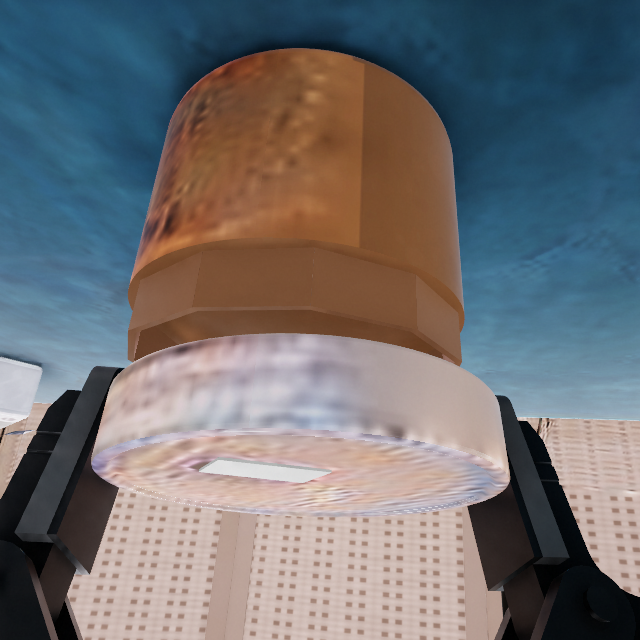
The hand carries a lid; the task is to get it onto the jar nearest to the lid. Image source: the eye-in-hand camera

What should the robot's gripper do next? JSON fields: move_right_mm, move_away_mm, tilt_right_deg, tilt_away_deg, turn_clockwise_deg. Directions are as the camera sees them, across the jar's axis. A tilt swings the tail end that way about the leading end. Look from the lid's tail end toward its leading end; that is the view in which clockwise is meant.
{"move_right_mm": -3.3, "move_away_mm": -0.6, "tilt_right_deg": -1, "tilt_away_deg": 8, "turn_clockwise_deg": 0}

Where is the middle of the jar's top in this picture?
[294, 374]

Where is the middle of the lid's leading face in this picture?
[305, 421]

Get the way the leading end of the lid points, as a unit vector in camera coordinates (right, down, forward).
[0.03, -0.86, 0.52]

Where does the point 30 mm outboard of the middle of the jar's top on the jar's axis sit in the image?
[283, 511]

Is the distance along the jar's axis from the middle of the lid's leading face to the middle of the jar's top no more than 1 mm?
No

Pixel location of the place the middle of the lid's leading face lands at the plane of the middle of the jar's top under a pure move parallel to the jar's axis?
[308, 375]
